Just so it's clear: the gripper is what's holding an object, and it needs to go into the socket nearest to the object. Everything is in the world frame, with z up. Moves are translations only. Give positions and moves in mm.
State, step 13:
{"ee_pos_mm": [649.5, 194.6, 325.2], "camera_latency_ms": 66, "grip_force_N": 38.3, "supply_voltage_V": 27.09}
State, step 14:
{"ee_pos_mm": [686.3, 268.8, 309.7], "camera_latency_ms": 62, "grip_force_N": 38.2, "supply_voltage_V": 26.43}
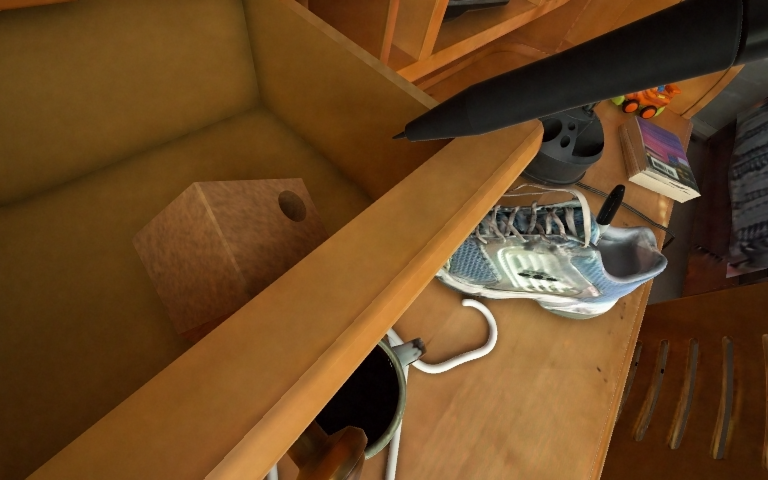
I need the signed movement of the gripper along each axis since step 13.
[36.8, 74.2, -15.5]
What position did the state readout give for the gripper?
[686.3, 268.8, 309.7]
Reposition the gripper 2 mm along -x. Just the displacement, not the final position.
[-2.0, 0.0, 0.0]
